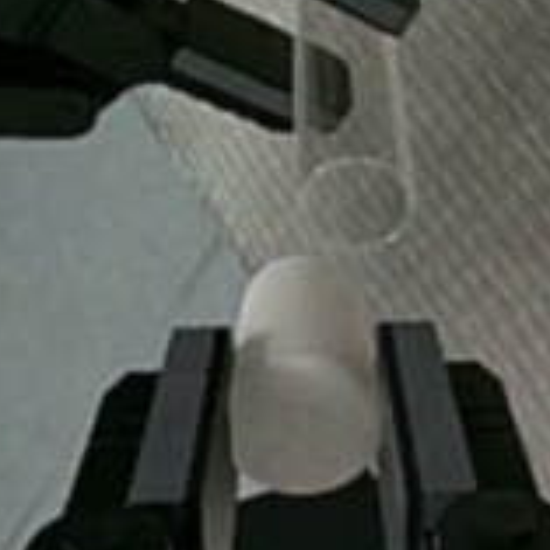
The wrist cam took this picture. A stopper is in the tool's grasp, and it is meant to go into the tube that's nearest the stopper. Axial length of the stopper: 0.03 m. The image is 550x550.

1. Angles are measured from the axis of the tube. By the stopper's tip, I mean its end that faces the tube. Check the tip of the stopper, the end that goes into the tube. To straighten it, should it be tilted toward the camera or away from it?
Toward the camera
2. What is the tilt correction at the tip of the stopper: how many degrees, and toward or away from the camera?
14.0° toward the camera
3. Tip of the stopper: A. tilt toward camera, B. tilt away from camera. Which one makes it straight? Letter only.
A
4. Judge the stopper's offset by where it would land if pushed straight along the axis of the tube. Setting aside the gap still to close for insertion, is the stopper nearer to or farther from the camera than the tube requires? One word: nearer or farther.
nearer
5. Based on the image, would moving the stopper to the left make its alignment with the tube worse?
Yes
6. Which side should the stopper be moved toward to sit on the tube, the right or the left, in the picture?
right
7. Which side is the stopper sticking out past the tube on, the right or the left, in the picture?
left
